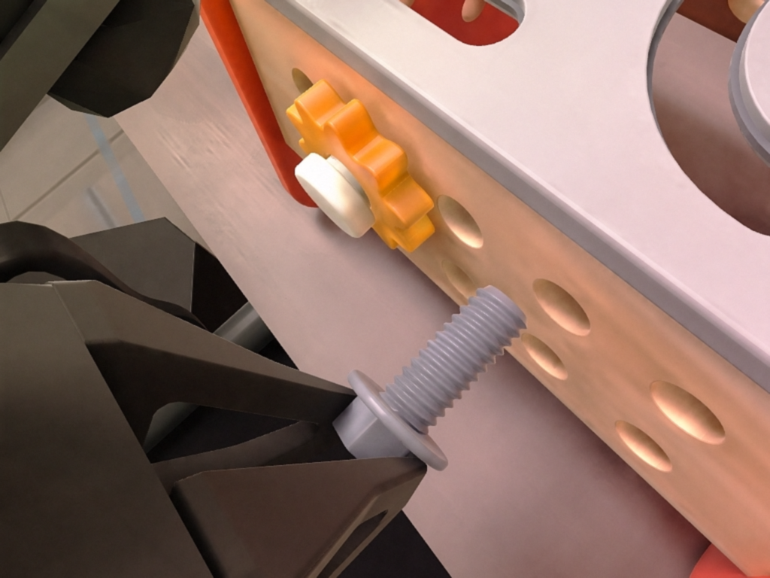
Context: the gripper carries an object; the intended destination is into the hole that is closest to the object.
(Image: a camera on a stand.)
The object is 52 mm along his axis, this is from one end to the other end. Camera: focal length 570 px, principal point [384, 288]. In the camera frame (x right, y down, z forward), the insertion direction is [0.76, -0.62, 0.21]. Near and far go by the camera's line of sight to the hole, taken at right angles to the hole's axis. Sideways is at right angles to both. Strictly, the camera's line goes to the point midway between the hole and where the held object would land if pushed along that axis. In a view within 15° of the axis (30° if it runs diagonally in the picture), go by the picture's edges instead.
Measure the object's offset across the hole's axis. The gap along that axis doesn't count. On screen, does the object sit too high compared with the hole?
Yes
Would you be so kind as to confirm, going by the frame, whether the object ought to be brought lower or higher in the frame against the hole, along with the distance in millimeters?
Lower, 9 mm
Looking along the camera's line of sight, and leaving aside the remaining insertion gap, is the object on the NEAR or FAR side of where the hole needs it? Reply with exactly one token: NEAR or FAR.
FAR
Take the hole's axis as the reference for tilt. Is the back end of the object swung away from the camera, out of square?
Yes
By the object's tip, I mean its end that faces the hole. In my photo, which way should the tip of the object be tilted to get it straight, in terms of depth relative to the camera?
Away from the camera
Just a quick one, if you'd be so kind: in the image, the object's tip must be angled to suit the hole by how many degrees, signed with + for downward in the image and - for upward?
+5°
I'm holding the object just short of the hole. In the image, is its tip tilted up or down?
Up
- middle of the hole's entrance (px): [560, 307]
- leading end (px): [508, 303]
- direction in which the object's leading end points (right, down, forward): [0.70, -0.72, 0.04]
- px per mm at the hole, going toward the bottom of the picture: 4.3
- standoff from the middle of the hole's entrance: 7 mm
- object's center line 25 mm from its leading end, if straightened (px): [435, 368]
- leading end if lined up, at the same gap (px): [540, 325]
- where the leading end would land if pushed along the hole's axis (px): [528, 286]
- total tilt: 12 degrees
